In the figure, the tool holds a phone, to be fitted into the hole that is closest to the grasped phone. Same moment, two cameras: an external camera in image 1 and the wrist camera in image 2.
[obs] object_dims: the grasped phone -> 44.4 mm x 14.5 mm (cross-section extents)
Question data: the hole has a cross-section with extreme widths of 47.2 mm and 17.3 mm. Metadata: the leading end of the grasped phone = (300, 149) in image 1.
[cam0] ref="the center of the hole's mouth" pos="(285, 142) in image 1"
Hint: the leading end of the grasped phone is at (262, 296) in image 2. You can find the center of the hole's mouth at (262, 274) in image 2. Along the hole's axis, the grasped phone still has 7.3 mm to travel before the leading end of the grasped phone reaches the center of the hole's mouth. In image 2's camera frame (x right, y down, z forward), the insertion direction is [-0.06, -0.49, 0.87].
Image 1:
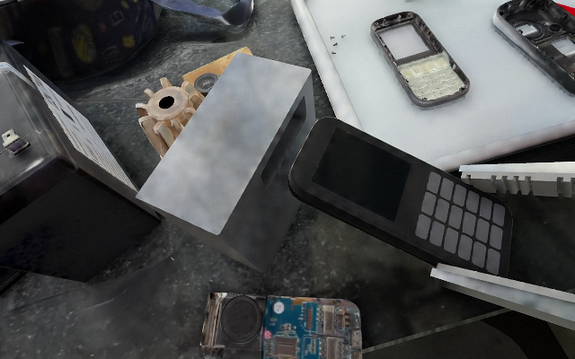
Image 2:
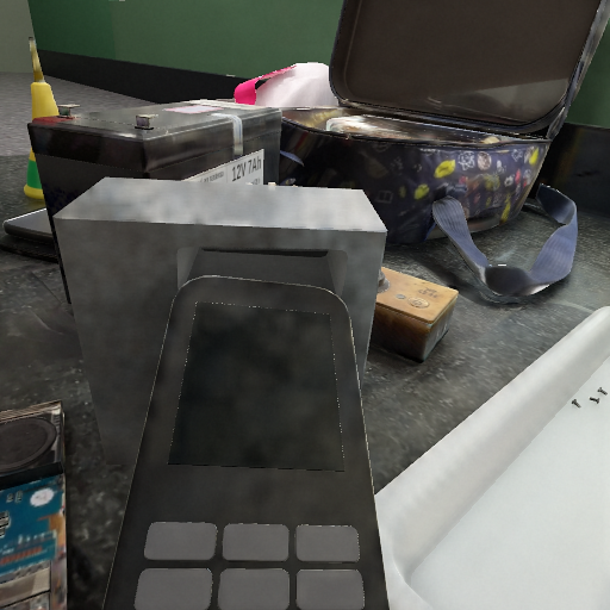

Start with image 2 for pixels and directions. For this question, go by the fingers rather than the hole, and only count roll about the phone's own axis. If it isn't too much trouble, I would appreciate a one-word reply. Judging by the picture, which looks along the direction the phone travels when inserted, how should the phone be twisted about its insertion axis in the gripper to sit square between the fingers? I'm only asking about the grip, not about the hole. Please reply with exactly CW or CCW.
CCW

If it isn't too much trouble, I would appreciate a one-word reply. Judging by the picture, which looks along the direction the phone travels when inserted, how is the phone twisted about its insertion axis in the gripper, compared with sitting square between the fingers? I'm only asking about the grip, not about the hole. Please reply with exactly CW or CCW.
CW

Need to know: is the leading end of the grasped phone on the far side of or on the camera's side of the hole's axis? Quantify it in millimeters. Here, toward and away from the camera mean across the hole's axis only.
3.0 mm to the far side

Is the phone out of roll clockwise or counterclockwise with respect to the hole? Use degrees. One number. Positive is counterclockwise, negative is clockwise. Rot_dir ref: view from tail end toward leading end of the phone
-6.8

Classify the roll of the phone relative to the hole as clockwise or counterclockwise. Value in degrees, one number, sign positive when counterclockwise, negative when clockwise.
-6.8

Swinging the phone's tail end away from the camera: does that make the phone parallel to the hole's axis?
no

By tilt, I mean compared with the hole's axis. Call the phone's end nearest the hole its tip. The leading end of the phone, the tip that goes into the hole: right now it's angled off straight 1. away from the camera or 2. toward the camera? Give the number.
2

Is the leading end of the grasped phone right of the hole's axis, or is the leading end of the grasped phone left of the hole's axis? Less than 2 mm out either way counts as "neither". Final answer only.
neither

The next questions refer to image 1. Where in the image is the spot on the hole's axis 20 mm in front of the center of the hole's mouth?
(325, 155)

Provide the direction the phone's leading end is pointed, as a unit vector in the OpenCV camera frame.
[-0.90, -0.44, 0.03]

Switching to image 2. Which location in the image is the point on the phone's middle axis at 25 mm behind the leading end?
(259, 373)

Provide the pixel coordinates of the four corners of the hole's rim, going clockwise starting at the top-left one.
(174, 243), (348, 250), (342, 304), (179, 300)

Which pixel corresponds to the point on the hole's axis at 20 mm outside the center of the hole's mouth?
(260, 310)

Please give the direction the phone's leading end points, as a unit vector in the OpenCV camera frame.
[-0.04, -0.72, 0.69]

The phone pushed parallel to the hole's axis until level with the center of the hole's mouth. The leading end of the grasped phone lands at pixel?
(263, 284)

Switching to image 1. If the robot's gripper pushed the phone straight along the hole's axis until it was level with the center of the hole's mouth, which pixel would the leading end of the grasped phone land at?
(287, 145)

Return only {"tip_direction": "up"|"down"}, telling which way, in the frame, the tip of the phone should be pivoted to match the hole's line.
{"tip_direction": "down"}

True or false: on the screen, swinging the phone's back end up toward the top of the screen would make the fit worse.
False

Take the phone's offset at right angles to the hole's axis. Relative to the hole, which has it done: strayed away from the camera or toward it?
away

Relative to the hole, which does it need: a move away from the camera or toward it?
toward
